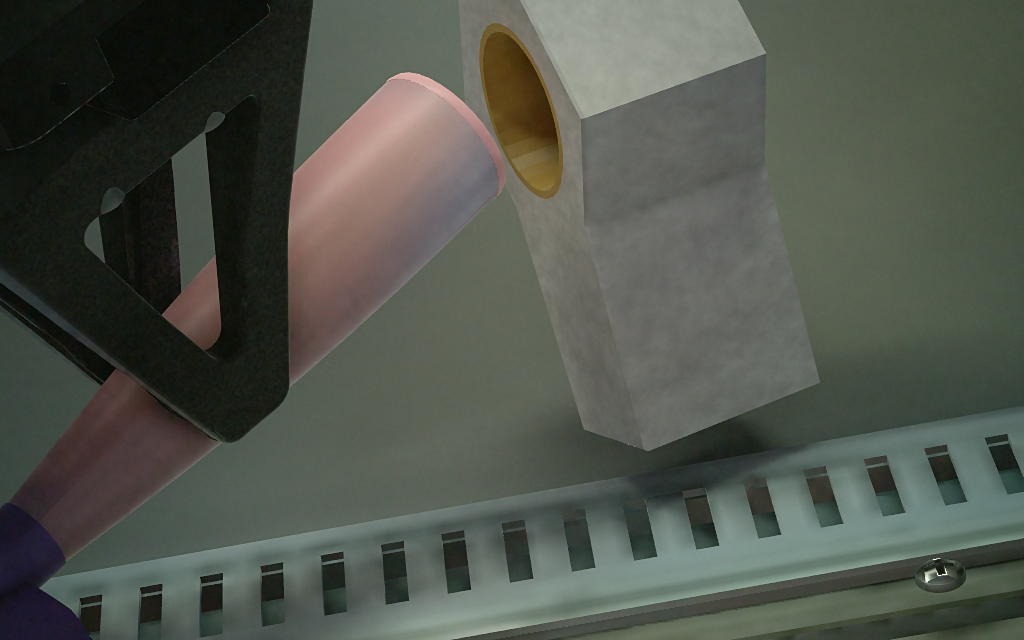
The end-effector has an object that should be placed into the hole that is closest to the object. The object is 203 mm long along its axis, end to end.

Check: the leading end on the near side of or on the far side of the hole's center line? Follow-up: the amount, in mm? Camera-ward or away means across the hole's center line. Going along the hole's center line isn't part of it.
0 mm

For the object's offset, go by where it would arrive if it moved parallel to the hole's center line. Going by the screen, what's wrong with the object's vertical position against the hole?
It's high

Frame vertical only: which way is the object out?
Toward the top

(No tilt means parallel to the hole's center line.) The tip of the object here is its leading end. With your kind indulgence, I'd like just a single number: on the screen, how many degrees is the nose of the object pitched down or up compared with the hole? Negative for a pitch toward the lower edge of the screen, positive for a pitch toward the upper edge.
+19°

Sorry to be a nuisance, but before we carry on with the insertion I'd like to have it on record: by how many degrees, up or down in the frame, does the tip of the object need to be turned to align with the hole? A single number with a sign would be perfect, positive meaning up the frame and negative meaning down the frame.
-19°

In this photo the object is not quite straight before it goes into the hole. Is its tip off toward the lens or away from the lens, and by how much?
Away from the lens, 10°

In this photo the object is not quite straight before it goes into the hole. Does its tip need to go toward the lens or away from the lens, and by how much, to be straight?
Toward the lens, 10°

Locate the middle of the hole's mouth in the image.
[520, 111]

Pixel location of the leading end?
[452, 131]

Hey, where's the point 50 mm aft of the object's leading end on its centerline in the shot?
[255, 307]

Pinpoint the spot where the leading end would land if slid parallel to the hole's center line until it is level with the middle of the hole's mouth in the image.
[519, 108]
